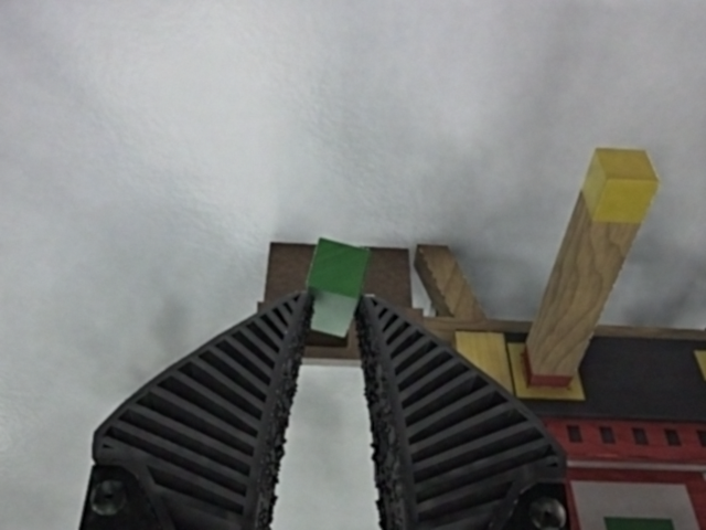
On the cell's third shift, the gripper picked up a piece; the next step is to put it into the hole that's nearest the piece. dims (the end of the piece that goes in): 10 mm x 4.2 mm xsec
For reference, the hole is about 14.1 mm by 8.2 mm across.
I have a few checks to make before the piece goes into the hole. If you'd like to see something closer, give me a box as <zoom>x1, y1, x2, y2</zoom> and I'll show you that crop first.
<zoom>270, 280, 390, 400</zoom>
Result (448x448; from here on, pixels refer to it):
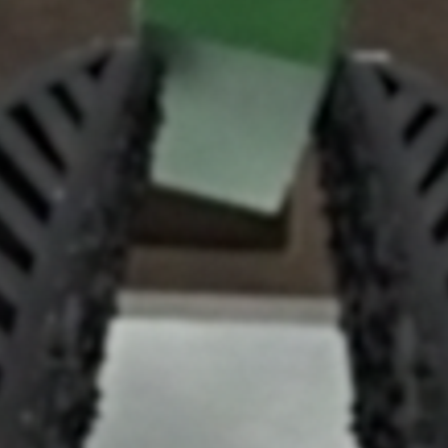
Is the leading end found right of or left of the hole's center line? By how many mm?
Left, 0.1 mm
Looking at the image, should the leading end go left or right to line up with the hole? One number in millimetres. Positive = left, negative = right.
-0.1
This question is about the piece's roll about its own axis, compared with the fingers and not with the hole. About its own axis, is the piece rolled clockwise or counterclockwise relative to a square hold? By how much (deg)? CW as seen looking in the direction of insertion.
Clockwise, 12 degrees
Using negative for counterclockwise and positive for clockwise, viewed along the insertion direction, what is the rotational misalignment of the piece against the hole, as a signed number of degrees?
+12°
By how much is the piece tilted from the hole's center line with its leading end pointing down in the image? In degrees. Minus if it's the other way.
0
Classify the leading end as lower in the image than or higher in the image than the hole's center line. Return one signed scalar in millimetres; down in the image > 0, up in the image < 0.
2.3
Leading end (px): (218, 178)
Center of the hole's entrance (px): (211, 203)
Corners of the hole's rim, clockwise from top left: (130, 151), (295, 158), (292, 255), (126, 248)
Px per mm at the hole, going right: 11.7
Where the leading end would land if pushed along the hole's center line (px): (209, 229)
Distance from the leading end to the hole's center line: 2.3 mm
